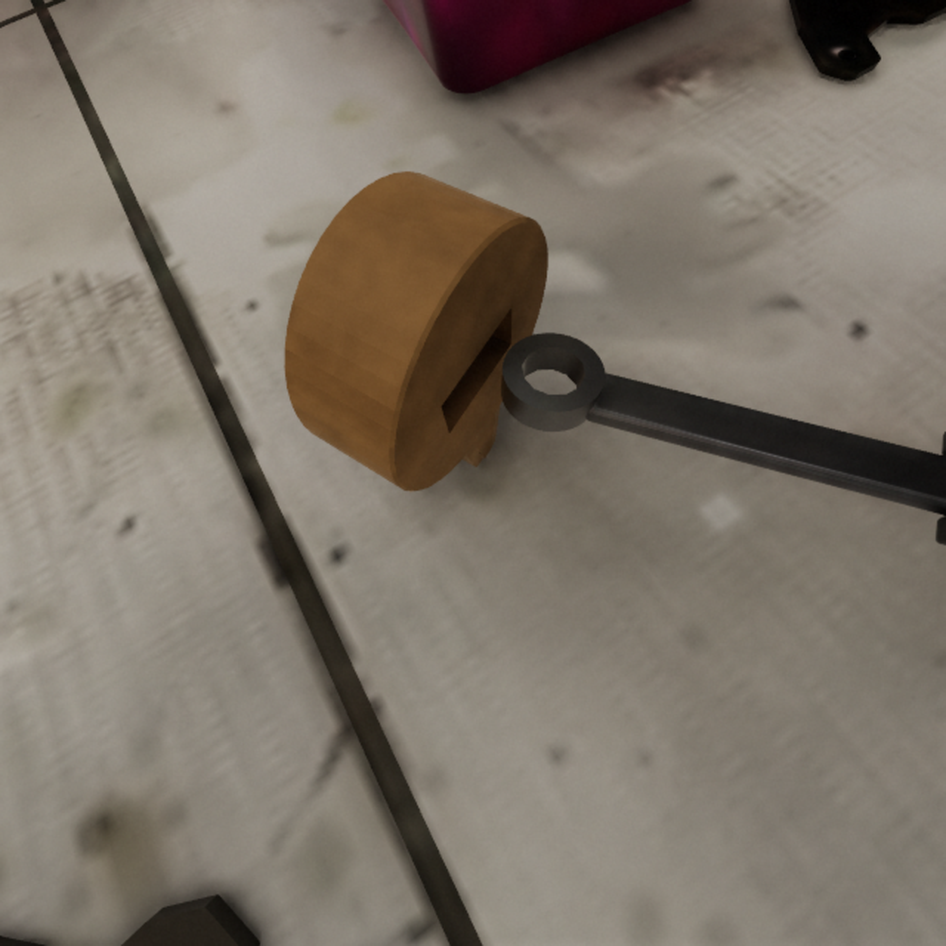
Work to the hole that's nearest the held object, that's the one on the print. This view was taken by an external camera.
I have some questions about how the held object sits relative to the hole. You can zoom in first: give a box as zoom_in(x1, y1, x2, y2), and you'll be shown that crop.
zoom_in(320, 0, 900, 580)
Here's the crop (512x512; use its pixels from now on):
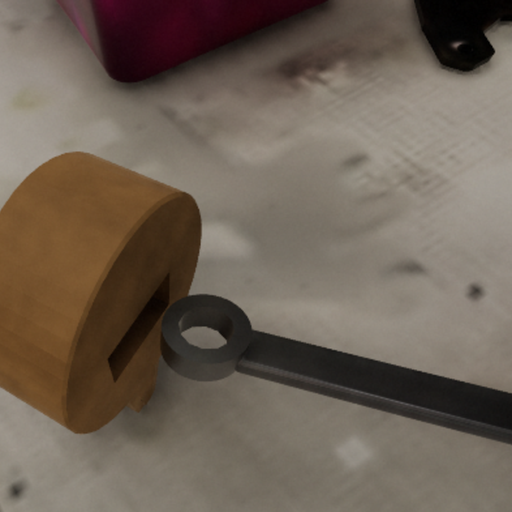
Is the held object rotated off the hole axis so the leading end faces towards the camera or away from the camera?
towards
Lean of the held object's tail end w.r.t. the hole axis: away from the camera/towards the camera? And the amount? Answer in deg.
away, 7°
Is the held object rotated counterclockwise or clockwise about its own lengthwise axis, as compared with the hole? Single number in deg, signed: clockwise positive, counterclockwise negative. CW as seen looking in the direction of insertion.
11
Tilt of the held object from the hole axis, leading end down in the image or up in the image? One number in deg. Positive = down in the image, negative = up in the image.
13
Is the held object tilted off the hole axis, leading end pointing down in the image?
yes
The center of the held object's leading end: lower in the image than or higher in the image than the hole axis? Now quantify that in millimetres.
higher, 2.4 mm
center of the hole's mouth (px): (141, 329)
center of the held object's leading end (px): (162, 326)
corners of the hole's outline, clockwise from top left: (169, 270), (169, 304), (114, 383), (107, 359)
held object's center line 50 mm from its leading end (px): (422, 390)
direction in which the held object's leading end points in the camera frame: [-0.95, -0.27, 0.16]
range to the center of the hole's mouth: 8.2 cm
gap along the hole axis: 4.1 mm
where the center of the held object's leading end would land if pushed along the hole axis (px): (145, 317)
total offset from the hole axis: 2.5 mm
